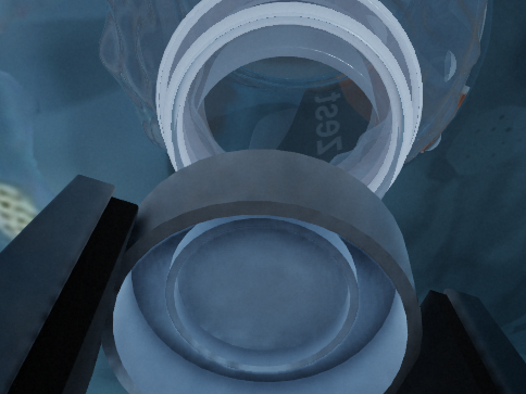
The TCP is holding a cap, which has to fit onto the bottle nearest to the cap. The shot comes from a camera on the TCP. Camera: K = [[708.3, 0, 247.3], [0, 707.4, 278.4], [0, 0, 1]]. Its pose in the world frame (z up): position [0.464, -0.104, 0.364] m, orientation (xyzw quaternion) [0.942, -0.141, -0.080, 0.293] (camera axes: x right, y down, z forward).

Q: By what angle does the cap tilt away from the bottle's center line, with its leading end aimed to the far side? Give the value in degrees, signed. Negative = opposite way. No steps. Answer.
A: 0

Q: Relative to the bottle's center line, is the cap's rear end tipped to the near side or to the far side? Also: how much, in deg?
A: 0 degrees

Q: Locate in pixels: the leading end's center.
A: [263, 276]

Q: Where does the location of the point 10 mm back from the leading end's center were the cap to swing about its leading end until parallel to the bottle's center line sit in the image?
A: [258, 328]

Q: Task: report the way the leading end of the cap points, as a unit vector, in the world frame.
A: [-0.01, 0.01, -1.00]

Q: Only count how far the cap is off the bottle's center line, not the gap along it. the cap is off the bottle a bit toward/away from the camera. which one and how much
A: away, 8 mm

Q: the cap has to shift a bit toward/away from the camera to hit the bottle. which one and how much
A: toward, 8 mm

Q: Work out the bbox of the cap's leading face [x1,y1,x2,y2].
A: [122, 146, 407, 379]

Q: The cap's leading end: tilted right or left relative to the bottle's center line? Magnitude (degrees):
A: 1 degree left

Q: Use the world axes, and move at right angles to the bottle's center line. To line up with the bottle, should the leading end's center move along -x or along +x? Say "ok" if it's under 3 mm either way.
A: +x

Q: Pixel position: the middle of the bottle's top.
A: [285, 152]

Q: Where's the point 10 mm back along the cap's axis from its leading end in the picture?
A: [259, 329]

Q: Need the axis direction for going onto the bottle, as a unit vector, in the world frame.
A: [0.00, 0.00, -1.00]

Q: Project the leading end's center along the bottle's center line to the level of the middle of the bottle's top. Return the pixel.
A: [269, 205]

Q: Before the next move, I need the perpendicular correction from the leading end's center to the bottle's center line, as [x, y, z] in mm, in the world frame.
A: [4.4, 7.0, 0.0]
